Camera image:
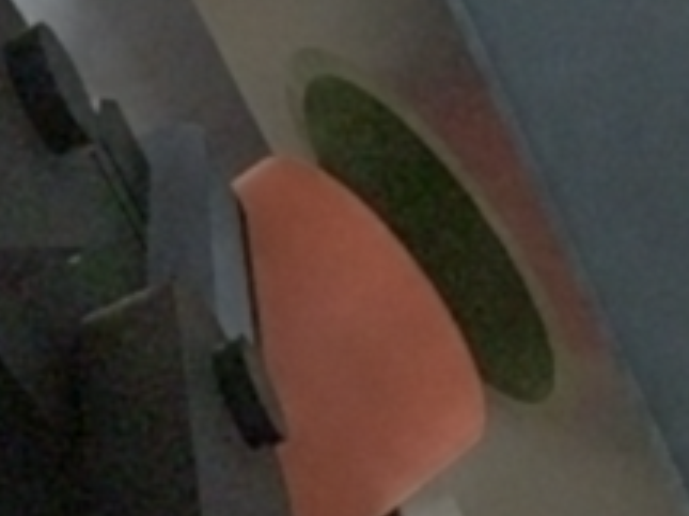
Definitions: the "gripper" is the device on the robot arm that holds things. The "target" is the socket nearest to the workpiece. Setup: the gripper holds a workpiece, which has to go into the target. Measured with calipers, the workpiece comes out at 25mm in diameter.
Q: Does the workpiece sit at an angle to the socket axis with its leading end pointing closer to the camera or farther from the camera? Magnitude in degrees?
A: Farther, 4°
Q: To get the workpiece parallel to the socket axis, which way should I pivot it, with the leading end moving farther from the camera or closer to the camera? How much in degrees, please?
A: Closer, 4°
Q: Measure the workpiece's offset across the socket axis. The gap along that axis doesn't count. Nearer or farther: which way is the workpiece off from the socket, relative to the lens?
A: Farther
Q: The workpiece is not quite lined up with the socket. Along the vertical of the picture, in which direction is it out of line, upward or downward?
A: Downward
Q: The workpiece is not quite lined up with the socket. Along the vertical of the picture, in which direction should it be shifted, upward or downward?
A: Upward
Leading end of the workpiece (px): [367, 299]
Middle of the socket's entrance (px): [421, 239]
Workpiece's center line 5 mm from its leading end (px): [314, 339]
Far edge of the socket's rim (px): [379, 271]
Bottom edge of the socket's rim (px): [540, 403]
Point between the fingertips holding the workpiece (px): [179, 438]
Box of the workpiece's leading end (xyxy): [259, 153, 487, 444]
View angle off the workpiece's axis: 71°
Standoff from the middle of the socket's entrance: 2.9 mm
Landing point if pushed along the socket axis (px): [399, 276]
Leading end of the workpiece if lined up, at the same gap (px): [387, 264]
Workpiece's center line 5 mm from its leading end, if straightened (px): [312, 338]
